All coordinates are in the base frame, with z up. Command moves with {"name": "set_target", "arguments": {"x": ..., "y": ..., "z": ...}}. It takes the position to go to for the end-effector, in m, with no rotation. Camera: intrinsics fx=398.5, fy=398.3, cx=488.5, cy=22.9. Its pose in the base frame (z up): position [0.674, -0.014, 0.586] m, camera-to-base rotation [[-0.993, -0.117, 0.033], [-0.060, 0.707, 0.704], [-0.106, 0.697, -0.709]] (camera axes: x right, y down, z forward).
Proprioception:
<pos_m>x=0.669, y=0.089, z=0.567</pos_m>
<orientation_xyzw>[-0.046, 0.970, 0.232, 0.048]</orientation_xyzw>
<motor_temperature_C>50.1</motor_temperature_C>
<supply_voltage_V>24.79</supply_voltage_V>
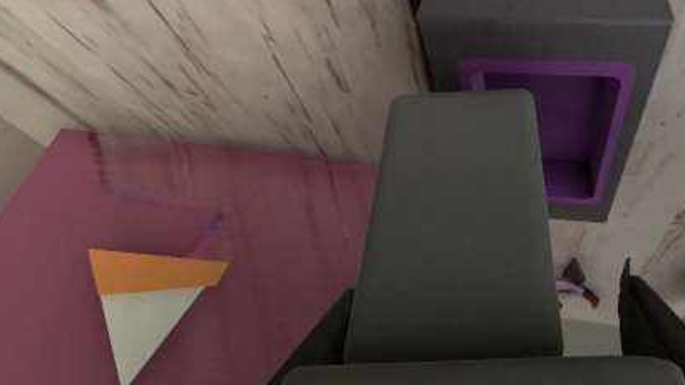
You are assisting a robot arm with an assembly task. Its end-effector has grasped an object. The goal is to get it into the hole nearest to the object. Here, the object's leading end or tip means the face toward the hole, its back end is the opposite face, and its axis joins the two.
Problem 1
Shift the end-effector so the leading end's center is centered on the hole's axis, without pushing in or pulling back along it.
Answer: {"name": "set_target", "arguments": {"x": 0.647, "y": 0.091, "z": 0.567}}
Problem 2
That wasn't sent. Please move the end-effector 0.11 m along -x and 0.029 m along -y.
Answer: {"name": "set_target", "arguments": {"x": 0.559, "y": 0.060, "z": 0.567}}
